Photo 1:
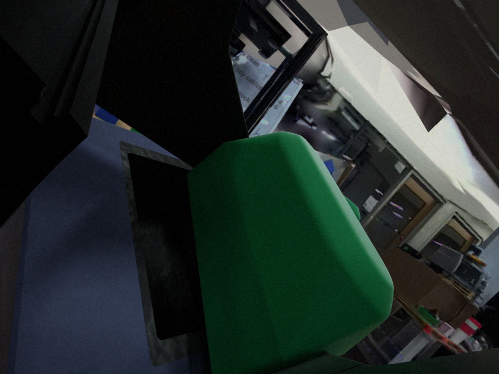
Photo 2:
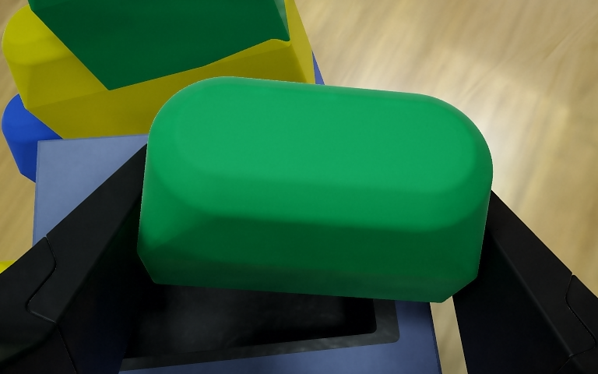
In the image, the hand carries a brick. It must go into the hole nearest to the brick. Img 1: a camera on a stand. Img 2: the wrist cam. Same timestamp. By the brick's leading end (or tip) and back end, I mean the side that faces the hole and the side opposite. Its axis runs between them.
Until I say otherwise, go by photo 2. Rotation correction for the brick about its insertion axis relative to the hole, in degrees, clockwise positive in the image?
-9.0
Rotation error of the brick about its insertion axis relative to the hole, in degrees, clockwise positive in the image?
+9.0
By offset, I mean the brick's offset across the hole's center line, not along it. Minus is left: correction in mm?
-16.1 mm
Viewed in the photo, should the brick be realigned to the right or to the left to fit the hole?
Left
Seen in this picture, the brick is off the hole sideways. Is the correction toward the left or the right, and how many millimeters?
Toward the left, 16.1 mm
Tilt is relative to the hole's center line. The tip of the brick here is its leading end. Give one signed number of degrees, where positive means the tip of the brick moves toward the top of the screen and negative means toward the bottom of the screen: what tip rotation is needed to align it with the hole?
6.7
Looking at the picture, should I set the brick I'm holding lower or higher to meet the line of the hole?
lower
